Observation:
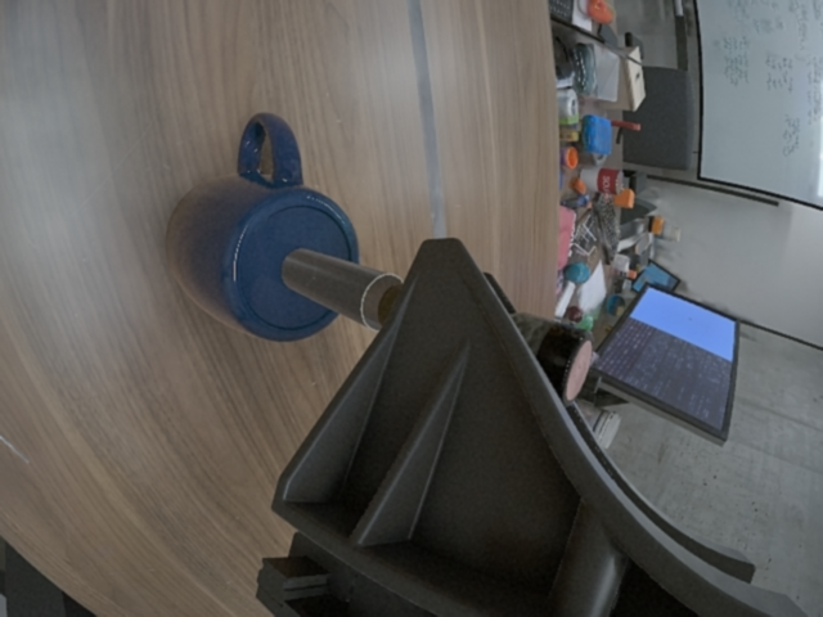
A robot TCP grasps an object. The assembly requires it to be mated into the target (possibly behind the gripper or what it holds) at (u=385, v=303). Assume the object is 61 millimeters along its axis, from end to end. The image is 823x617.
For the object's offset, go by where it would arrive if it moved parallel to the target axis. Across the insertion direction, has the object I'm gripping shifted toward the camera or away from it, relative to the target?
It has shifted away from the camera.
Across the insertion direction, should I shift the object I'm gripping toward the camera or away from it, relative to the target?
I should shift it toward the camera.
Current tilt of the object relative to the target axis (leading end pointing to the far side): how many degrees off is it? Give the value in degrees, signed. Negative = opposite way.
-0.6
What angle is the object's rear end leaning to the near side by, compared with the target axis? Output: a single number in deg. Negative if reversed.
-0.6
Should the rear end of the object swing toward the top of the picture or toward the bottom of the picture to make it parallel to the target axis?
Down
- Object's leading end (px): (395, 307)
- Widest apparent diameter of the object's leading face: 51 px
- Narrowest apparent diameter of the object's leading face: 35 px
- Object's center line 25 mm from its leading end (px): (458, 329)
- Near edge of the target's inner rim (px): (365, 295)
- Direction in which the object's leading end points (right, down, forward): [-0.71, -0.24, 0.66]
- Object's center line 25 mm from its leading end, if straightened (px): (457, 331)
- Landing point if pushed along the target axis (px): (389, 305)
